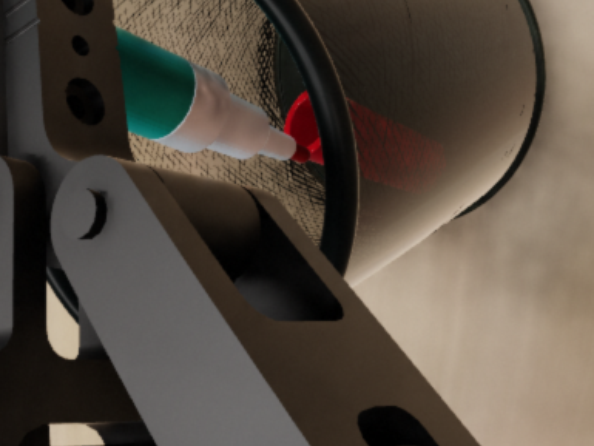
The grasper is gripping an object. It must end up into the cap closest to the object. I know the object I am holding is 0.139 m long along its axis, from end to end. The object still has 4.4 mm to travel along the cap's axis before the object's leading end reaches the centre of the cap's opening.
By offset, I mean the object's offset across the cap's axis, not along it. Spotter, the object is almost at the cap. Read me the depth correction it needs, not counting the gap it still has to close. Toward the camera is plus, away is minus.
-10.0 mm
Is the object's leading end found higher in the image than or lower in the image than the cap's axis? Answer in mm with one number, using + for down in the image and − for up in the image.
7.3
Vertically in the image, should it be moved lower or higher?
Higher
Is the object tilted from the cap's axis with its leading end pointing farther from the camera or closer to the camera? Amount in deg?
11° farther
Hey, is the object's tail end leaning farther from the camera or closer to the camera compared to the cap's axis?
closer
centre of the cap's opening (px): (307, 120)
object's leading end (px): (306, 156)
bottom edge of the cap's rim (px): (297, 146)
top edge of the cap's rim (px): (318, 95)
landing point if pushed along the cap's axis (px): (320, 161)
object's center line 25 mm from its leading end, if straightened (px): (216, 122)
